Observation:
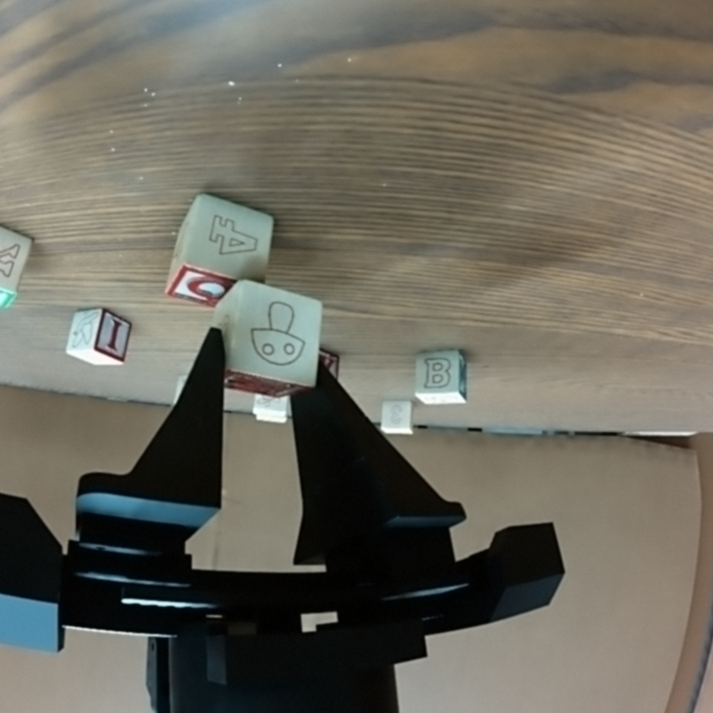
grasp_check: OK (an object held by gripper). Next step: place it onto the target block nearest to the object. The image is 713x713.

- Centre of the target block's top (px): (211, 291)
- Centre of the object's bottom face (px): (266, 302)
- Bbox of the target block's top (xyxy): [163, 264, 266, 313]
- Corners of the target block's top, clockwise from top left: (181, 264), (266, 288), (236, 313), (163, 295)
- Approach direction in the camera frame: [0.11, -0.95, 0.28]
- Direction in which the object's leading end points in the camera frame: [0.11, -0.96, 0.26]
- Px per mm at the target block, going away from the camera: 1.1
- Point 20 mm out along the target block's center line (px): (202, 343)
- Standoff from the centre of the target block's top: 3 mm
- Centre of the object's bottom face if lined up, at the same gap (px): (210, 299)
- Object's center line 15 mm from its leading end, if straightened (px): (261, 343)
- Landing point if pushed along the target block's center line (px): (267, 294)
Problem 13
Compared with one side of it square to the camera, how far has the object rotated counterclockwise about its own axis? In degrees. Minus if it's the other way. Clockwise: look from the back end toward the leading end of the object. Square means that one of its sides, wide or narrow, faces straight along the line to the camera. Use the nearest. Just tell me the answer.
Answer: -19.5
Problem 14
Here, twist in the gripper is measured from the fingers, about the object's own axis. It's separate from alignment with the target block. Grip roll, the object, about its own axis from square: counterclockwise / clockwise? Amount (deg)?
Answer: 0.2° clockwise
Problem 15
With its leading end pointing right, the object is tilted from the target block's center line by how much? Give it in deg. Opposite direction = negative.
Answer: -0.1
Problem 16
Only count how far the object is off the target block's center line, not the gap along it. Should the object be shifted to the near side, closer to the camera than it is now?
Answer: No
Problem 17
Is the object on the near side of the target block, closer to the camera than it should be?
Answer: Yes
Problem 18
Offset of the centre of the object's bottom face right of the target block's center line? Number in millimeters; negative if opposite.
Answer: +20
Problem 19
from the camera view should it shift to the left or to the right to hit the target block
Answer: to the left
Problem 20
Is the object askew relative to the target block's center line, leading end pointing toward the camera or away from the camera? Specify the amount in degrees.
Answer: 1.1° toward
